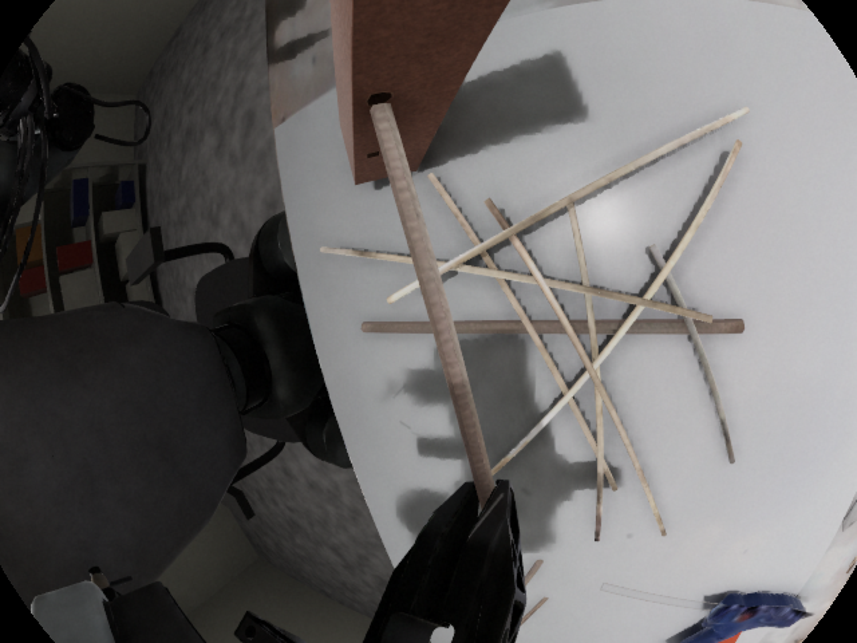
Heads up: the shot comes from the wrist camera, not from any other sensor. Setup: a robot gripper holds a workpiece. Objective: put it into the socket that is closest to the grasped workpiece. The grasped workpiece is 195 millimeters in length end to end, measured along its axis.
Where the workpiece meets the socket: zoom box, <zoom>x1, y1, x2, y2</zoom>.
<zoom>310, 70, 470, 230</zoom>
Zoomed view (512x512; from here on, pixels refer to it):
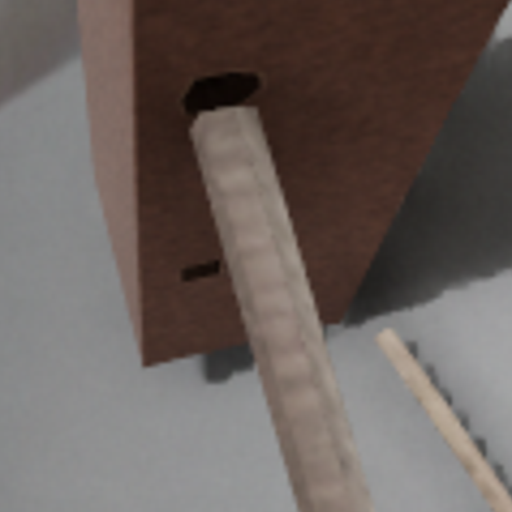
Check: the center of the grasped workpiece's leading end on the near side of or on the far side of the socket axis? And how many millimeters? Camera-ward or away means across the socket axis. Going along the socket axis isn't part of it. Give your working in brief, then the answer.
Leading end at (223, 124), socket at (221, 93)
Gap along the axis ≈ 1.7 mm
Pushed straight in, it lands at (219, 110)
Its miss has a component of 14.9 px to the far side
Scale that way ≈ 4.96 px/mm
Offset = 14.9 / 4.96 = 3.0 mm
Final answer: far side, 3.0 mm
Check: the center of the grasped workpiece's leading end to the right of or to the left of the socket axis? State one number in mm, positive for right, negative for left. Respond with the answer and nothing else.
-0.6
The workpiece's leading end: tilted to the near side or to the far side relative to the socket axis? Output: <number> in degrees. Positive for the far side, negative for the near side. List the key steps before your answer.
Leading end at (223, 124)
30 mm back along its center line: (305, 406)
If it were straight, that would be at (305, 406)
The difference has a component of 0.0 px to the far side
At about 2.49 px/mm, that's 0.0 / 2.49 = 0.0 mm
Its tail end leans asin(0.0 / 30) = 0° that way
Final answer: 0
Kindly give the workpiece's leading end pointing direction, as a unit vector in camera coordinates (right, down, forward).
[-0.27, -0.95, -0.14]
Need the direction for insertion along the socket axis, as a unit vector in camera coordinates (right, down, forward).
[-0.26, -0.95, -0.14]
